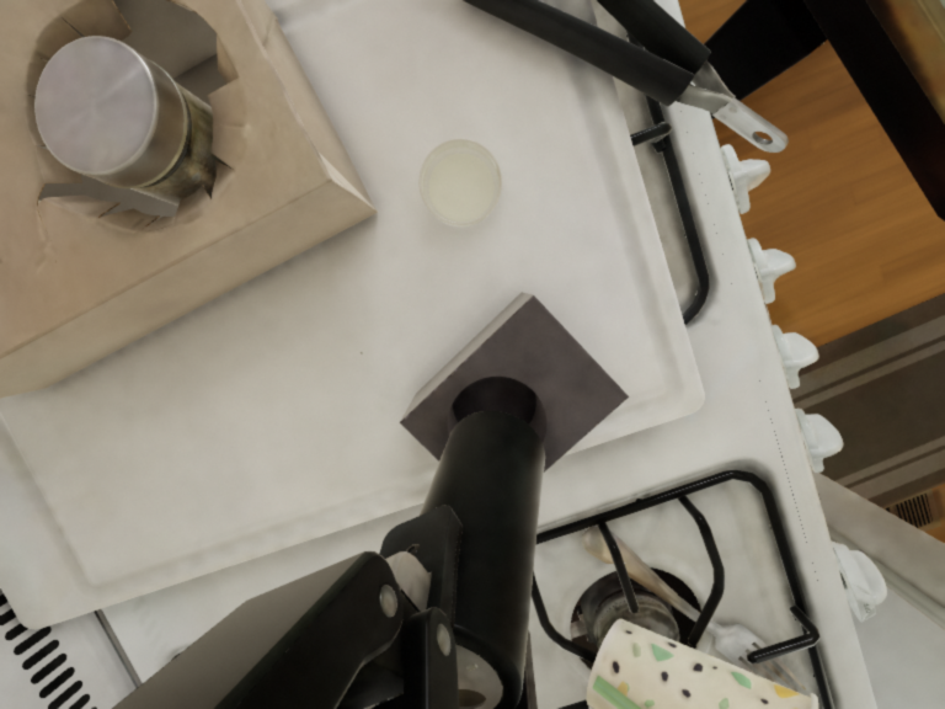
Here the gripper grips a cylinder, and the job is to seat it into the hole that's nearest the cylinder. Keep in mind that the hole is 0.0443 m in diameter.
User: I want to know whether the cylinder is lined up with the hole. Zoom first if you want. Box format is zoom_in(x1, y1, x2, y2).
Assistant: zoom_in(320, 270, 660, 610)
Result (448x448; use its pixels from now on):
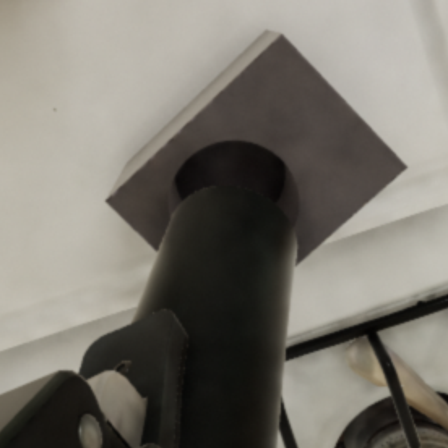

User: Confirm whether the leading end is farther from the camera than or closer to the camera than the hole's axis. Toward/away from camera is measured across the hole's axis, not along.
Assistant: Farther
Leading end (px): (231, 240)

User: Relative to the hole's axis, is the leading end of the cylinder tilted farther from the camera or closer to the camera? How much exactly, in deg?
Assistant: Closer, 14 degrees

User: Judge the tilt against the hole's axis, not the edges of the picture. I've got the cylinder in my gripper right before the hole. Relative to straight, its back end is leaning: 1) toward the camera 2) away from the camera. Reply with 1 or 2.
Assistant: 2
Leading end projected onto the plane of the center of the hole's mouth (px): (230, 224)
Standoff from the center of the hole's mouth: 15 mm
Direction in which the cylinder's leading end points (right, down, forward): [0.19, -0.40, 0.90]
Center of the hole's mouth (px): (233, 204)
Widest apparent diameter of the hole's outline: 131 px
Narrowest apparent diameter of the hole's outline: 125 px

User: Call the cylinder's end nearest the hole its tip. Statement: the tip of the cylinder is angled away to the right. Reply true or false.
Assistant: true
